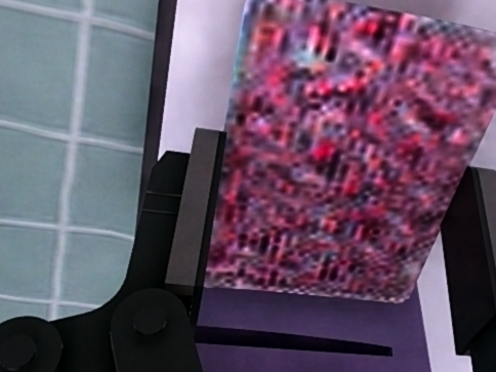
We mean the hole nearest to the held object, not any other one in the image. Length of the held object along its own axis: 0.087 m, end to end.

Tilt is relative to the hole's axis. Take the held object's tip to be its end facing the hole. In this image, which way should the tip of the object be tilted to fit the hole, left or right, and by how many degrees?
Left, 2 degrees
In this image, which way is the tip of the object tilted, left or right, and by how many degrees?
Right, 2 degrees
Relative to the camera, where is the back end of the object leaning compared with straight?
Away from the camera
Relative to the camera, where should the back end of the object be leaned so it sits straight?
Toward the camera
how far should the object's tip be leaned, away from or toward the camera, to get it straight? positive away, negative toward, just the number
+4°
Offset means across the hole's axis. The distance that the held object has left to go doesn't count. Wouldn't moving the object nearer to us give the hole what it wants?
Yes
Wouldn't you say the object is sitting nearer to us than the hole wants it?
No
